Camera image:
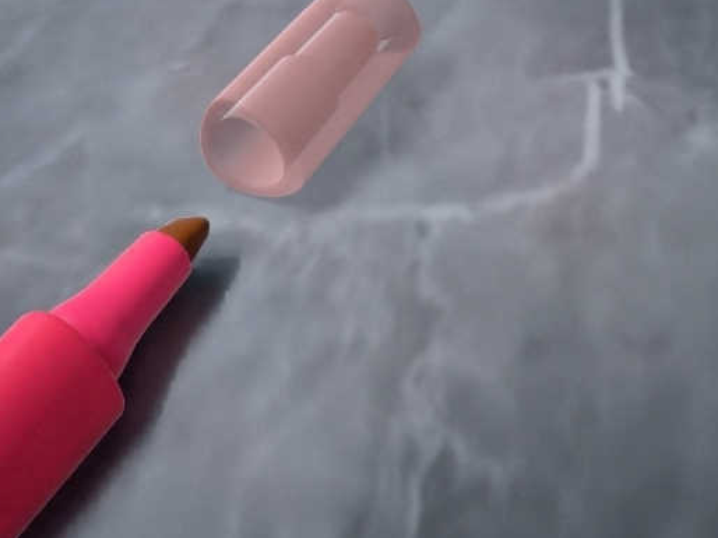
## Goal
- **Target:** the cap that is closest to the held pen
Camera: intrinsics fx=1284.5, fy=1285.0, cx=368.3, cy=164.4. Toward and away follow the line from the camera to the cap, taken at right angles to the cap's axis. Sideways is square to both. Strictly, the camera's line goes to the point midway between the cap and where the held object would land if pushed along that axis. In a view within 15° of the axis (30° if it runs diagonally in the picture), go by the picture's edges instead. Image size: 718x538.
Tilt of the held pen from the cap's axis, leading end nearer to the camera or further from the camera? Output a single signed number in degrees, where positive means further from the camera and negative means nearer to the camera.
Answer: 0
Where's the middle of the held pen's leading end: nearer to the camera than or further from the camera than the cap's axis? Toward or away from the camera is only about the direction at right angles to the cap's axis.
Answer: further
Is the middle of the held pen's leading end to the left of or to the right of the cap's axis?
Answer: right
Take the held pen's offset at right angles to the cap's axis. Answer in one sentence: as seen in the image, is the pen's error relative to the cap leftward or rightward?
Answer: Its error is rightward.
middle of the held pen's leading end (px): [203, 218]
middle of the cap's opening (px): [246, 153]
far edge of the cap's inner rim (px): [229, 172]
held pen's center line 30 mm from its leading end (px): [48, 387]
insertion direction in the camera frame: [0.47, -0.59, 0.66]
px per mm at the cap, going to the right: 7.9
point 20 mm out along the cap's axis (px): [156, 253]
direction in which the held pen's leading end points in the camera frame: [0.47, -0.58, 0.66]
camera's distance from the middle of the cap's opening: 16.5 cm
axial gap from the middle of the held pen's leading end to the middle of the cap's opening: 10.8 mm
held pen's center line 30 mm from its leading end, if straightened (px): [50, 390]
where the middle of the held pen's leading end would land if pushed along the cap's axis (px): [249, 166]
